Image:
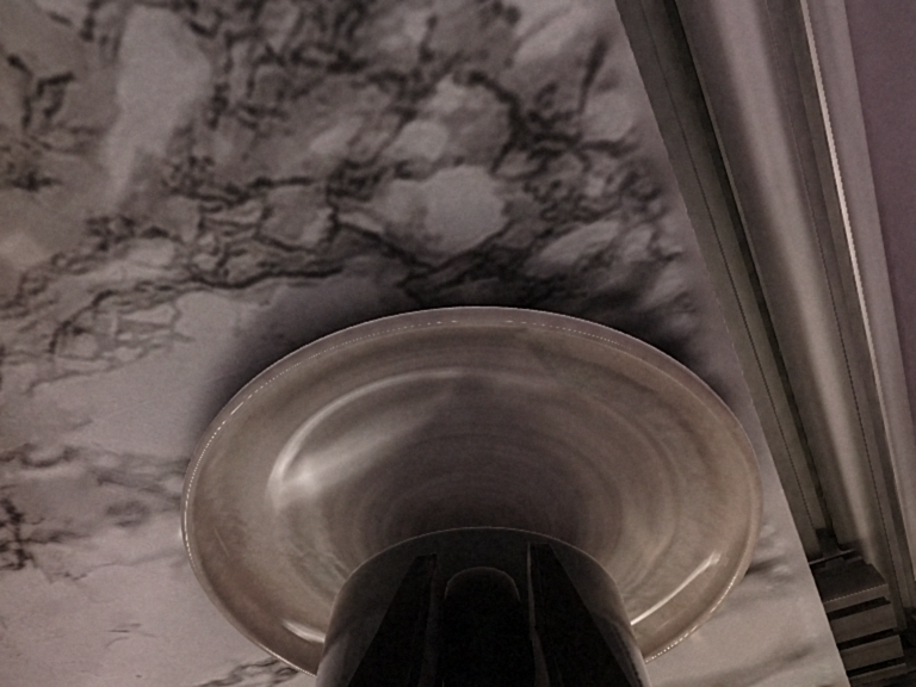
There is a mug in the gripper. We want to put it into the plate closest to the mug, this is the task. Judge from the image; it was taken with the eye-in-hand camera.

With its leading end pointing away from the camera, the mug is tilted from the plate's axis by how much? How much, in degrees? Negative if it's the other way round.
-4

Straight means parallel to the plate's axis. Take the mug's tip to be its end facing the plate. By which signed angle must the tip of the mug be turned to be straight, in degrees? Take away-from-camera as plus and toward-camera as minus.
+4°

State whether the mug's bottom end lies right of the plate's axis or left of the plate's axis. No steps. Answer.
Right

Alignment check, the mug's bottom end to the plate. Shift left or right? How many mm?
Left, 1 mm

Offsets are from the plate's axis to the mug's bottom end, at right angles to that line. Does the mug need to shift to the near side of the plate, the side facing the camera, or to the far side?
near

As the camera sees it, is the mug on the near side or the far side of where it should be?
the far side
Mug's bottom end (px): [476, 608]
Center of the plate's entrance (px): [472, 564]
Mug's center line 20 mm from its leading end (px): [480, 676]
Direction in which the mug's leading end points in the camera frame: [-0.02, -0.56, 0.83]
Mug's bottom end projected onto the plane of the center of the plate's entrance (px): [475, 581]
